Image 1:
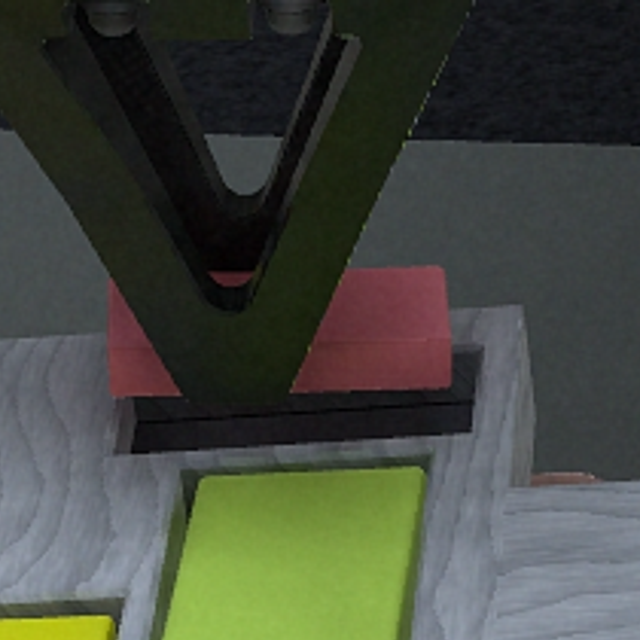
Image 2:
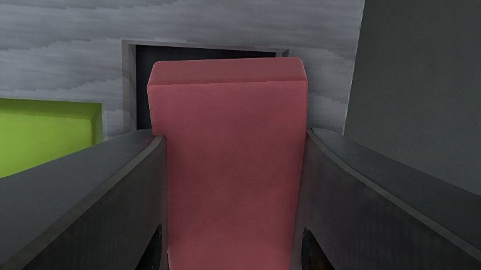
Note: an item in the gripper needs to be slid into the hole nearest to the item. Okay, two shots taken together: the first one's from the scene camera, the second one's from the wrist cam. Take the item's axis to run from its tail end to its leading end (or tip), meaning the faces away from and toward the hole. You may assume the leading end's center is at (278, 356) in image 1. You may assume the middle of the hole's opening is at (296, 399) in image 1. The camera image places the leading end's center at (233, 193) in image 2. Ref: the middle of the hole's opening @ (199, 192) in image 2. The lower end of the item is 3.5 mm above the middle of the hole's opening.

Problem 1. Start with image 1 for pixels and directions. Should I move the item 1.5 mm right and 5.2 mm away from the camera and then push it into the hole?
Not yet. That move goes the wrong way. Swing the item's tail end 6 degrees left, pivoting on its leading end. Turn it 6 degrees clockwise, as seen from its tail end. Shift the item 1.5 mm right and 5.2 mm towards the camera. Then slide it straight in.
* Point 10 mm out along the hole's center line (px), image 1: (286, 330)
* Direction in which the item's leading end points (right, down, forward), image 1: [0.05, 0.86, 0.52]
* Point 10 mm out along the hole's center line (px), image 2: (197, 229)
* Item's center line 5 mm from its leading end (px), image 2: (233, 214)
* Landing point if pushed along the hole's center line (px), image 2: (232, 181)
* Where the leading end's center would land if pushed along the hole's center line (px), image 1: (281, 380)

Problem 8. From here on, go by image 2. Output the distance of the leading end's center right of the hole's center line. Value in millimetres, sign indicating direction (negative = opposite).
5.1

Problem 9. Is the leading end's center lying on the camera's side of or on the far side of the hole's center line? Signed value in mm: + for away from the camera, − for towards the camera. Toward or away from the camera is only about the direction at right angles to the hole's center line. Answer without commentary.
-2.0

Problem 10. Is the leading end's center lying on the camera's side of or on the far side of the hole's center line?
Camera's side
